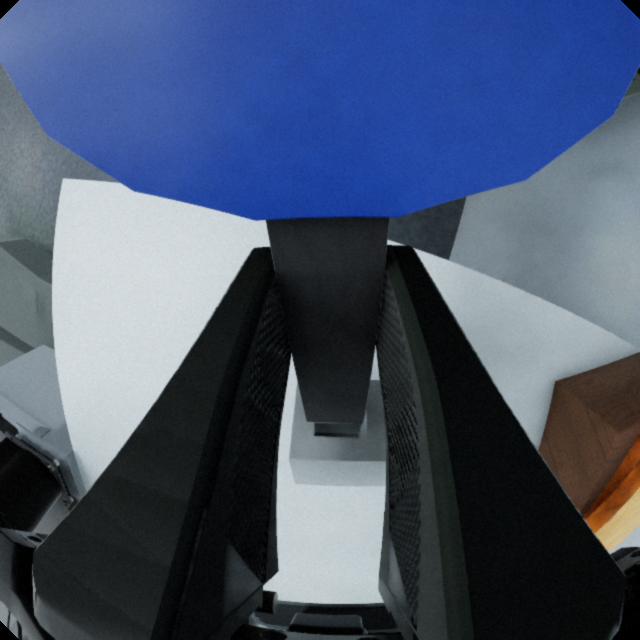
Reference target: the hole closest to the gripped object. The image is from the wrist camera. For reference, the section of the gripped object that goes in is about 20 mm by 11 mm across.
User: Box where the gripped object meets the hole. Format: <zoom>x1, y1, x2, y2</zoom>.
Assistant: <zoom>260, 260, 480, 480</zoom>
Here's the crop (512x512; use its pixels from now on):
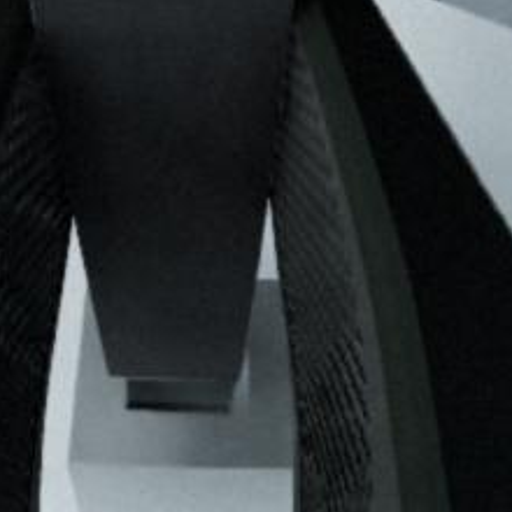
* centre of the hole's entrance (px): (187, 379)
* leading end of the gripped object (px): (176, 366)
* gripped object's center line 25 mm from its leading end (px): (173, 288)
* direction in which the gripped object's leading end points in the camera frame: [0.06, 0.68, 0.73]
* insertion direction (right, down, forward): [-0.02, 0.69, 0.72]
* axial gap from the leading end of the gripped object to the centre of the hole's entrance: 6 mm
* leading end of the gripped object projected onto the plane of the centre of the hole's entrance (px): (174, 381)

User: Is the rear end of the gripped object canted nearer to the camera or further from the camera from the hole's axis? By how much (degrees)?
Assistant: nearer, 1 deg

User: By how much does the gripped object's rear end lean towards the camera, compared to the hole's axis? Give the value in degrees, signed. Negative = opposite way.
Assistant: 1

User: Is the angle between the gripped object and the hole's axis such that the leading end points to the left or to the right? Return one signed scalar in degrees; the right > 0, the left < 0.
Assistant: 4

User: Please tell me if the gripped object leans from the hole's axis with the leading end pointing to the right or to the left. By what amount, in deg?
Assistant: right, 4 deg
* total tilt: 4 deg
